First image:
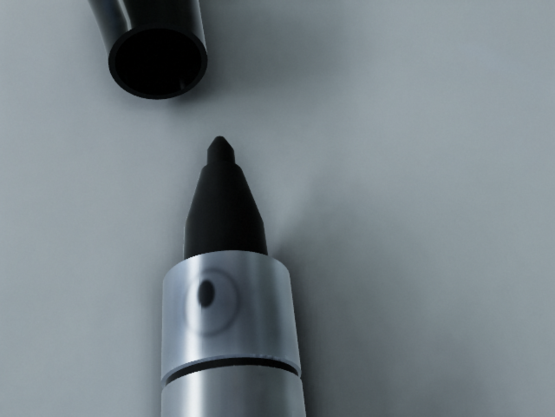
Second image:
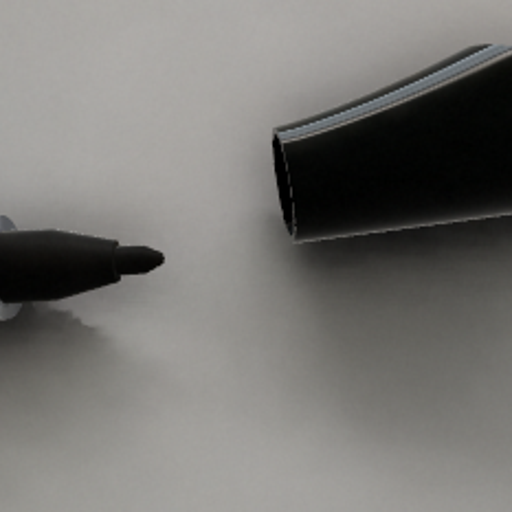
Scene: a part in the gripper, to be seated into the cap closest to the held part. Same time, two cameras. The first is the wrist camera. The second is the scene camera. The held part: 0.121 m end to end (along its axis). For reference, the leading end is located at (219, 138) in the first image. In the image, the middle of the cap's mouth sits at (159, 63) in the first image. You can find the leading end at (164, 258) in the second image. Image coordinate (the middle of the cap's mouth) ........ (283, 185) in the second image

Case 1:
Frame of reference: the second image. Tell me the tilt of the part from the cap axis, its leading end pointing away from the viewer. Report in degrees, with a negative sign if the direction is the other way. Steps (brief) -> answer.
Leading end at (164, 258)
20 mm back along its center line: (30, 266)
If it were straight, that would be at (30, 282)
The difference has a component of 1.8 px away from the viewer
At about 2.36 px/mm, that's 1.8 / 2.36 = 0.8 mm
Its tail end leans asin(0.8 / 20) = 2° that way, so its leading end points toward the viewer
Answer: -2

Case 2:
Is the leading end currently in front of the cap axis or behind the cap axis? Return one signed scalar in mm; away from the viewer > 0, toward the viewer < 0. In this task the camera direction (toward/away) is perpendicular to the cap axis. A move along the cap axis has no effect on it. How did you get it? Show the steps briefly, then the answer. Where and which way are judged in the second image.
The second image: leading end at (164, 258), cap at (283, 185)
The first image: leading end at (219, 138), cap at (159, 63)
Let g be the gap along the axis, d the offset away from the second image's camera, and s the offset downward in the second image
s ≈ 6.7 mm
In the second image it looks 16.9 mm out along the axis: 0.99 g + 0.11 d = 16.9
In the first image it looks 11.4 mm out along the axis: 0.65 g + 0.72 d + 0.23 s = 11.4
Solving: g = 17.3 mm, d = -1.9 mm
Answer: -1.9

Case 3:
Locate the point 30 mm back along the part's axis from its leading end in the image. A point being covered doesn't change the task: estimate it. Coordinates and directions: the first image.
(229, 330)

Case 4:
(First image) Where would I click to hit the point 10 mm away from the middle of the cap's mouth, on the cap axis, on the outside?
(166, 107)

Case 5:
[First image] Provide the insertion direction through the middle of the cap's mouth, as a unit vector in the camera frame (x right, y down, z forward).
[-0.22, -0.80, 0.55]

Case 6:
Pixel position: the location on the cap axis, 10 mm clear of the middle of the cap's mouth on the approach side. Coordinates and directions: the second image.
(208, 200)

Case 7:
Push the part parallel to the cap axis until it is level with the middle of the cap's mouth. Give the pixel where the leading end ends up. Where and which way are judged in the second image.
(293, 234)

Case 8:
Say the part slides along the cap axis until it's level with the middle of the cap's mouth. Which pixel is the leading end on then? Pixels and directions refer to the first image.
(202, 59)
